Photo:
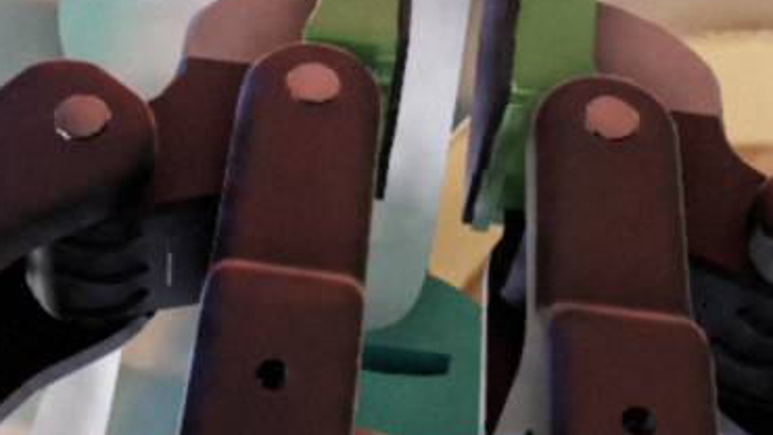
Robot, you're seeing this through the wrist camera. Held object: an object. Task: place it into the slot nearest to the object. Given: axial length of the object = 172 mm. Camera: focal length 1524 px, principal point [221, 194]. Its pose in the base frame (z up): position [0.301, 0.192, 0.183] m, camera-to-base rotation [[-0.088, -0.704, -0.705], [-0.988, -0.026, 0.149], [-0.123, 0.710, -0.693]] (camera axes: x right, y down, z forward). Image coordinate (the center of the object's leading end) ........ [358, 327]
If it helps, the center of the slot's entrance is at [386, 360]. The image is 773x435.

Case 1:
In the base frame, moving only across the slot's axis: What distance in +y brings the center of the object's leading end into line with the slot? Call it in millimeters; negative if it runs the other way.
-4.4
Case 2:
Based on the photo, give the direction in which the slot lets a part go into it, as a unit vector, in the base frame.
[-0.99, 0.15, 0.00]
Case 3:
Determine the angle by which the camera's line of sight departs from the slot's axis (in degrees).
39 degrees
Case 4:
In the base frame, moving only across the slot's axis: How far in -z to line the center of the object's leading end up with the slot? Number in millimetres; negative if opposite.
-4.6
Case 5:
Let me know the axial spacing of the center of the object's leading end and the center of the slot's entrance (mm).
1.1 mm
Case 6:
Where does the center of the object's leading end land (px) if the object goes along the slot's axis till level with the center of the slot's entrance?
[357, 331]
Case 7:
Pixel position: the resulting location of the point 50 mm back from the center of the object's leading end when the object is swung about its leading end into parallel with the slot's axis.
[410, 76]
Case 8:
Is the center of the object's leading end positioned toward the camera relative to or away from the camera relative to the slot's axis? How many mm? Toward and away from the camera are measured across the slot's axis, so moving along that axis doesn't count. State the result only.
Away, 4.1 mm
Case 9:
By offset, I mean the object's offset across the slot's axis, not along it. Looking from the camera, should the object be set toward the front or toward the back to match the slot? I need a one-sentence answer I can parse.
It should be set toward the front.
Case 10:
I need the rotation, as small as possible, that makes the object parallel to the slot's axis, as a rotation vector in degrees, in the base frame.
[1, 5, 0]
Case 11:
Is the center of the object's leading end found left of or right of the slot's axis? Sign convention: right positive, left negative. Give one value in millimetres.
-5.0
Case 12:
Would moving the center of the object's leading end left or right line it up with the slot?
Right
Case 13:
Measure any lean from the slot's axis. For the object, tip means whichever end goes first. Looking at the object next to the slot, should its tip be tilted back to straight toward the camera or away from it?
Its tip should be tilted back toward the camera.
